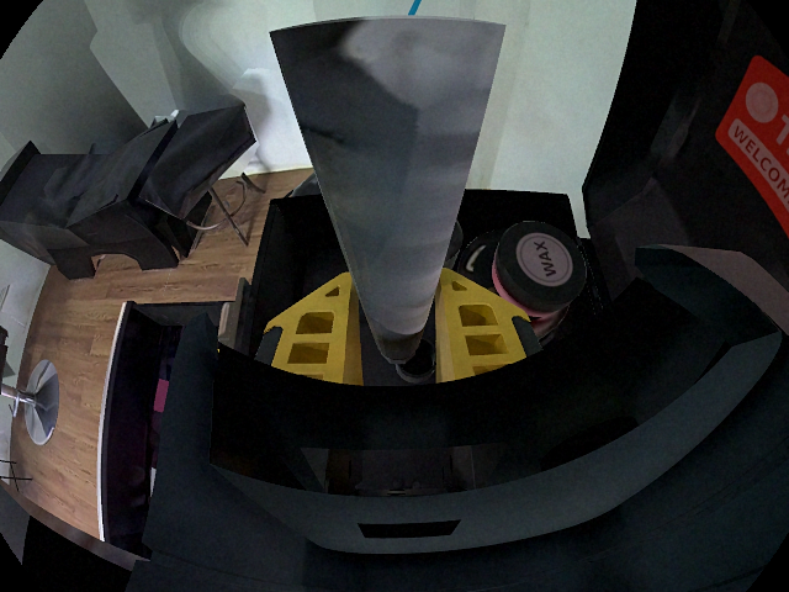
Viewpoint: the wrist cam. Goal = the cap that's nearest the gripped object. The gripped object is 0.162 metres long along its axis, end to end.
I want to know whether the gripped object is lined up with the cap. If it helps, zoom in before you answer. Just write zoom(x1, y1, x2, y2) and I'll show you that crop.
zoom(330, 270, 460, 400)
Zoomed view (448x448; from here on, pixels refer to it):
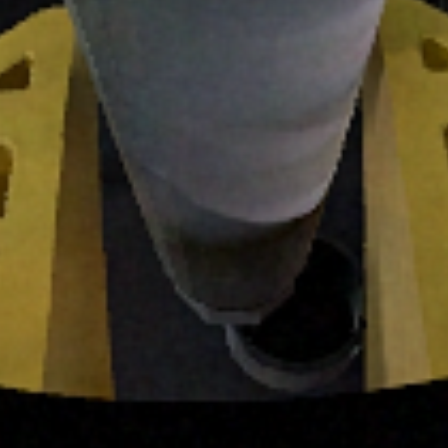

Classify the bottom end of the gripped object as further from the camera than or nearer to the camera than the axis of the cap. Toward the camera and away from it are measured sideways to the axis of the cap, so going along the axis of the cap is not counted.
Further

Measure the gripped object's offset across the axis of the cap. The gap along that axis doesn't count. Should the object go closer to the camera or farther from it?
Closer

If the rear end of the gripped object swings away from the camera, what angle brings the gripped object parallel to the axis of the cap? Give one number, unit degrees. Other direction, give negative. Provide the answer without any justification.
1
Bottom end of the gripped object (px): [234, 267]
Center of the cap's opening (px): [298, 298]
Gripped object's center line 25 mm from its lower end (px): [233, 220]
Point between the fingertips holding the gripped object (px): [226, 16]
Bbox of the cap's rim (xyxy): [233, 238, 362, 360]
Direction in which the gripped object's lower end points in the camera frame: [0.02, 0.42, 0.91]

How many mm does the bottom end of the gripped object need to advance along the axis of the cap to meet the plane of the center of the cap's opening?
Hard to tell from nearly end-on: probably 0 to 10 mm. A look from the side would help.
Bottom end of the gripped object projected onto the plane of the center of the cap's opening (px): [235, 279]
